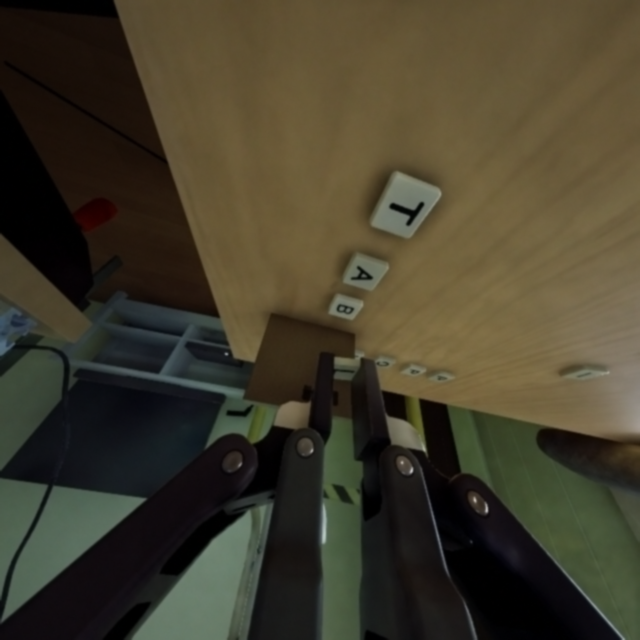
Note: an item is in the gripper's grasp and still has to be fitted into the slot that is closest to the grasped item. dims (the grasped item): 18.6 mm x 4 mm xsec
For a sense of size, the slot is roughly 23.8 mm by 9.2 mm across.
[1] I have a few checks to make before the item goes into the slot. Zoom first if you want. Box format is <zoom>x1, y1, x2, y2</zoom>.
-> <zoom>270, 330, 370, 430</zoom>
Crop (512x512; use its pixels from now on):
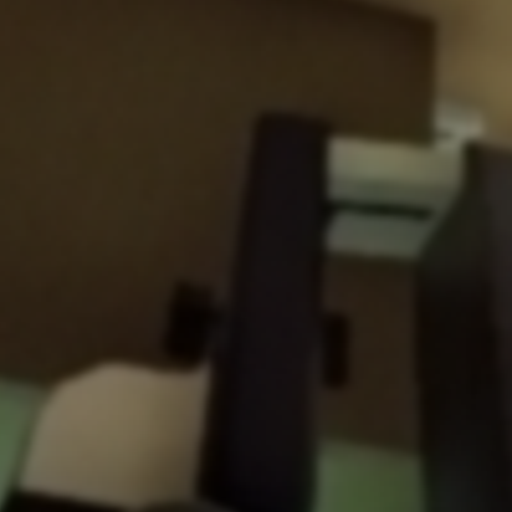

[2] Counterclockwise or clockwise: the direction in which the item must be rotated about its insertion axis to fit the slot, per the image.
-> clockwise

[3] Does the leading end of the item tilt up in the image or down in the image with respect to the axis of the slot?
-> down

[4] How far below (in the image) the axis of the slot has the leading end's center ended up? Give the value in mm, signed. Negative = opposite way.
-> -5.6

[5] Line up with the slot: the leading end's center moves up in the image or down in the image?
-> down

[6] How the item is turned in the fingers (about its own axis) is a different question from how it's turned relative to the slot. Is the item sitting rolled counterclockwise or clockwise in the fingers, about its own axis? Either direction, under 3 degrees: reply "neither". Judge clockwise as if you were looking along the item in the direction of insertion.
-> counterclockwise

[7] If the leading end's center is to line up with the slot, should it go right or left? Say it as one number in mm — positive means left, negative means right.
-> 3.1

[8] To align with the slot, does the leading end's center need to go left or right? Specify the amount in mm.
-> left, 3.1 mm

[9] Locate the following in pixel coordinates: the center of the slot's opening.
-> [259, 335]

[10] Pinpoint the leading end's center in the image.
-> [350, 236]

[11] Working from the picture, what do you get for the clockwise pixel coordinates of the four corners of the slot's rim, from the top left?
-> [175, 280], [350, 316], [345, 391], [162, 356]

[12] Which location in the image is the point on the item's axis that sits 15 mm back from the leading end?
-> [382, 177]

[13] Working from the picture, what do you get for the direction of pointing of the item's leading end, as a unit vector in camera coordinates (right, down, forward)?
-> [-0.13, 0.61, 0.78]

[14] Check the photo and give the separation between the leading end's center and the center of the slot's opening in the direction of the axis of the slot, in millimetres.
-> 26.5 mm

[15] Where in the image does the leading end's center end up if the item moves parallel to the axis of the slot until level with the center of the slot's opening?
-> [282, 291]

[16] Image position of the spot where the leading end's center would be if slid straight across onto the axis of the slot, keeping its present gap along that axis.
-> [325, 288]
